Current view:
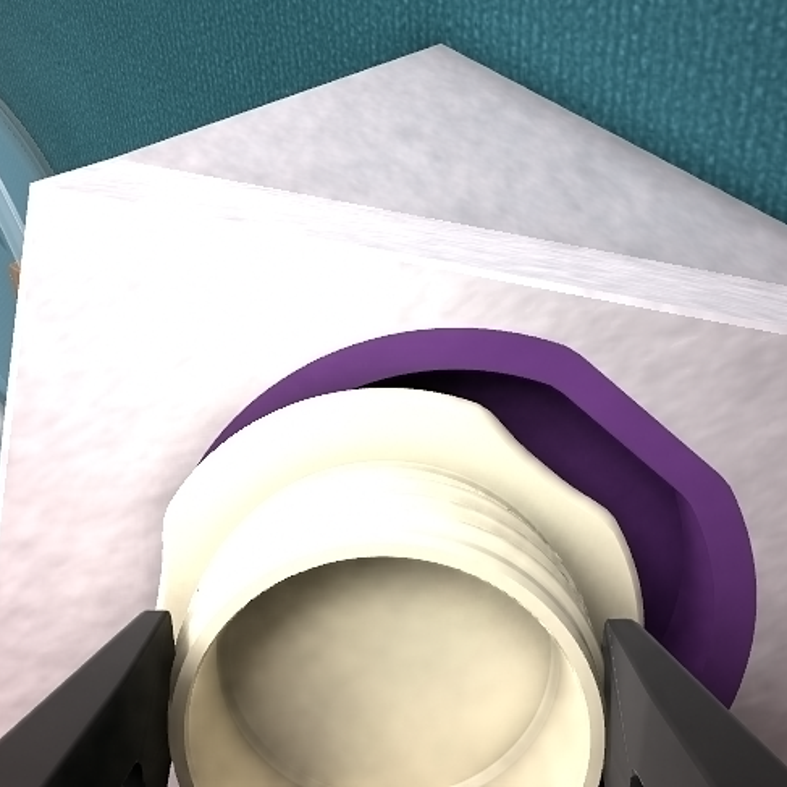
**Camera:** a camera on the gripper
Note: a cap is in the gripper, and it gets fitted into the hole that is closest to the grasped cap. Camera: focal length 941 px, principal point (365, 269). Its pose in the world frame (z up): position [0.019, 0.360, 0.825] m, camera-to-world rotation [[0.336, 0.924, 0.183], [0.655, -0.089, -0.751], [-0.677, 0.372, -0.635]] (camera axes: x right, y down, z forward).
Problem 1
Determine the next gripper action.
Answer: Shift the cap 0.86 cm right. Then push it straight in.

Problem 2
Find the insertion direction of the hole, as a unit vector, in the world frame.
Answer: [0.00, -0.69, -0.72]

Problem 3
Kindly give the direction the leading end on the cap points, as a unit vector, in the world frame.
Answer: [0.00, -0.69, -0.72]

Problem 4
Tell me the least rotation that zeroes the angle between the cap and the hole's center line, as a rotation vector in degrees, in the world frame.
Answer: [0, 0, 0]
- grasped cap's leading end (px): (387, 621)
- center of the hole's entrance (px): (454, 613)
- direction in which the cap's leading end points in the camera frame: [0.03, -0.20, 0.98]
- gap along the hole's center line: 0.15 cm
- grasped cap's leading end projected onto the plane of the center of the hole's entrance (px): (388, 614)
